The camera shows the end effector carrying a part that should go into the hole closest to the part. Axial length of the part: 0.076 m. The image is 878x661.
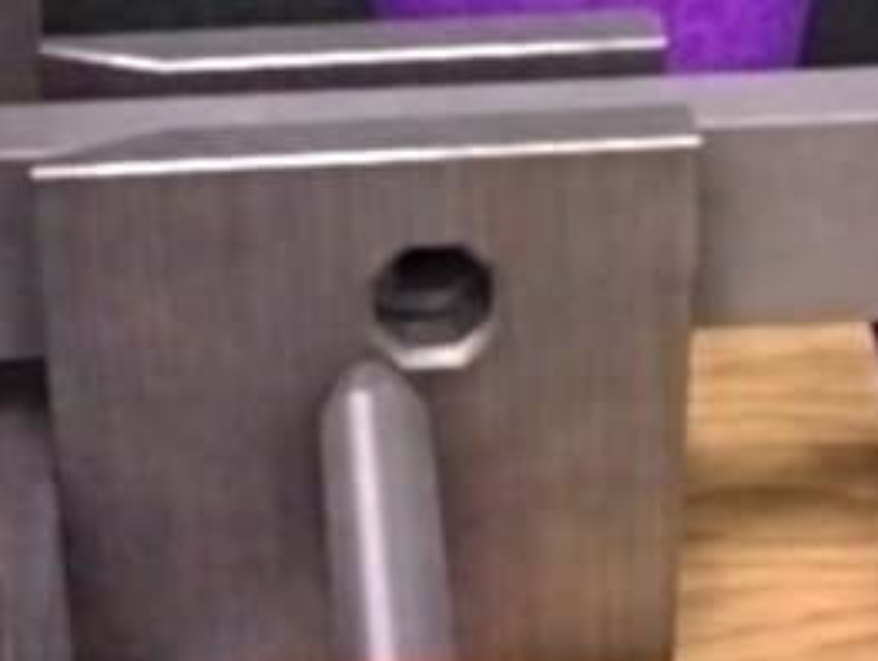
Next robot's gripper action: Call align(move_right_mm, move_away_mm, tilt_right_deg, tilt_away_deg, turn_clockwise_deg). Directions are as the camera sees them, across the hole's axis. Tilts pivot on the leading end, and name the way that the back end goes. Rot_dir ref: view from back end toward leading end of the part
align(5.7, -4.4, 1, -14, 0)
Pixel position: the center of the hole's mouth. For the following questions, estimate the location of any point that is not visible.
(435, 304)
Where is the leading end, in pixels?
(369, 377)
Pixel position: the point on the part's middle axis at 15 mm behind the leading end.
(384, 530)
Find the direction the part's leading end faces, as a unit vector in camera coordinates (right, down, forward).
[-0.04, -0.70, 0.71]
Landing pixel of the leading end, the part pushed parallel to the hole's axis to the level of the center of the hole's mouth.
(367, 361)
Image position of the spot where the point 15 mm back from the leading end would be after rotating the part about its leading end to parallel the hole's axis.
(383, 495)
